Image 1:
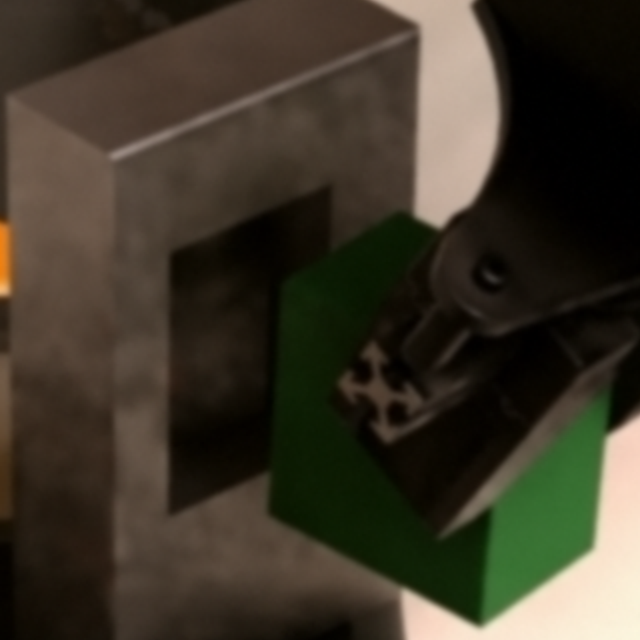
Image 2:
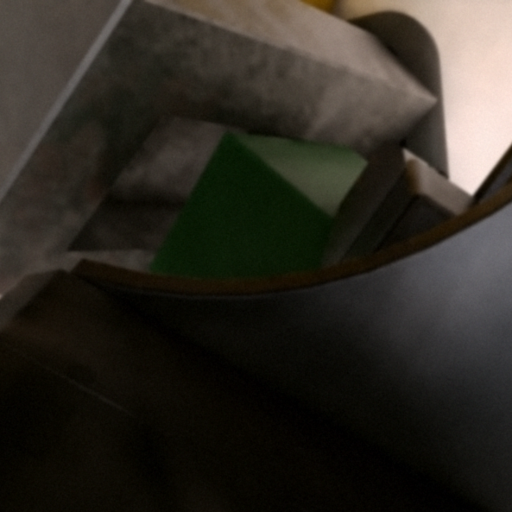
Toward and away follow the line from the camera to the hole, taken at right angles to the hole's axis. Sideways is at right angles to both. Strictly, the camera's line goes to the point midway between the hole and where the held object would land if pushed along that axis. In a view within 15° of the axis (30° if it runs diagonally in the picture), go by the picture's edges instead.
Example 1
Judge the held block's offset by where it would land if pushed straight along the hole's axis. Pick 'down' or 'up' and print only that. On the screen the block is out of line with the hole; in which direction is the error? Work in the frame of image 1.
up
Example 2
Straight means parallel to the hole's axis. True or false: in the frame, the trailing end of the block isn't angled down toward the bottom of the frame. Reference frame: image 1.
True
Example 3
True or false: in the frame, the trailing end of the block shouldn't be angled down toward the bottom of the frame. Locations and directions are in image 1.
False
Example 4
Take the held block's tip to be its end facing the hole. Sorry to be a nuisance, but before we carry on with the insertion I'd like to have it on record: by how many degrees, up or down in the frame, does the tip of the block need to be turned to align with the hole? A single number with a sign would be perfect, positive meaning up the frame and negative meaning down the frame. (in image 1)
+4°
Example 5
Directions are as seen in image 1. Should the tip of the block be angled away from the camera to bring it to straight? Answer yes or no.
yes
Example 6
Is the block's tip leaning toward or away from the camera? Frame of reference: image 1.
It's leaning toward the camera.
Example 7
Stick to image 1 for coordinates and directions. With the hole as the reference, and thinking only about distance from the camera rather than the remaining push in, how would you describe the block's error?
Further from the camera than the target
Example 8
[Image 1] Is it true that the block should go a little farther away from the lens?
No
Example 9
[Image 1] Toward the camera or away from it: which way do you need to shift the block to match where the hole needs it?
Toward
